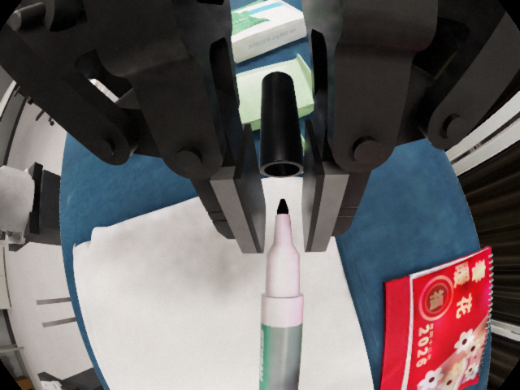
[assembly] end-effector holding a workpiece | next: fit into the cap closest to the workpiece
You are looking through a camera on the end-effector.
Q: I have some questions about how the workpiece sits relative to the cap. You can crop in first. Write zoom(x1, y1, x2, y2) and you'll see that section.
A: zoom(220, 130, 390, 300)
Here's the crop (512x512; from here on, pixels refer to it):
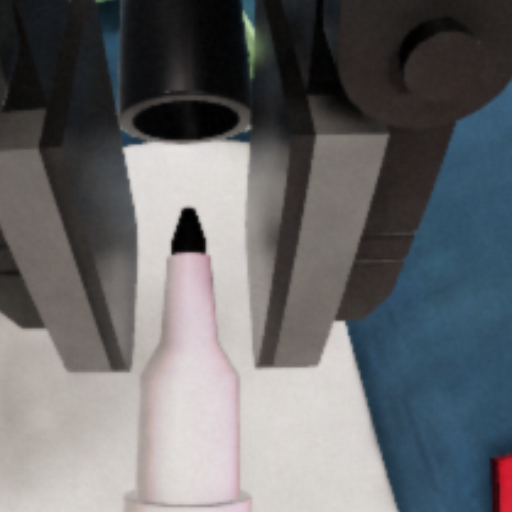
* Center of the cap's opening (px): x=186, y=121
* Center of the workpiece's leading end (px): x=188, y=208
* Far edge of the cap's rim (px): x=186, y=140
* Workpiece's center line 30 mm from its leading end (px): x=187, y=461
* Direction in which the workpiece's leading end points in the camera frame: [0.02, -0.96, 0.28]
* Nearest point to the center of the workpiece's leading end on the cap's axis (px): x=188, y=195
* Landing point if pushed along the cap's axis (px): x=186, y=140

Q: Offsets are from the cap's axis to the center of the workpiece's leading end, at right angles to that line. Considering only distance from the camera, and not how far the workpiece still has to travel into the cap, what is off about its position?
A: It is too far from the camera

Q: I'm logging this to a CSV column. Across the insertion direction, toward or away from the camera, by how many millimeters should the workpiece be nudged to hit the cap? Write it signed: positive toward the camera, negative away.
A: 6.2

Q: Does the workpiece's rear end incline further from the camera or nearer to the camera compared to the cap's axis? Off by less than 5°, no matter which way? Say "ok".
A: ok

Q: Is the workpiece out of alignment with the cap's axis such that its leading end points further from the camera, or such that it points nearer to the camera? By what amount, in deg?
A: Further, 1°

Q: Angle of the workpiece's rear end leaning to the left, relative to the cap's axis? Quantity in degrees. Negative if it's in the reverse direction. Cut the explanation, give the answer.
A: +1
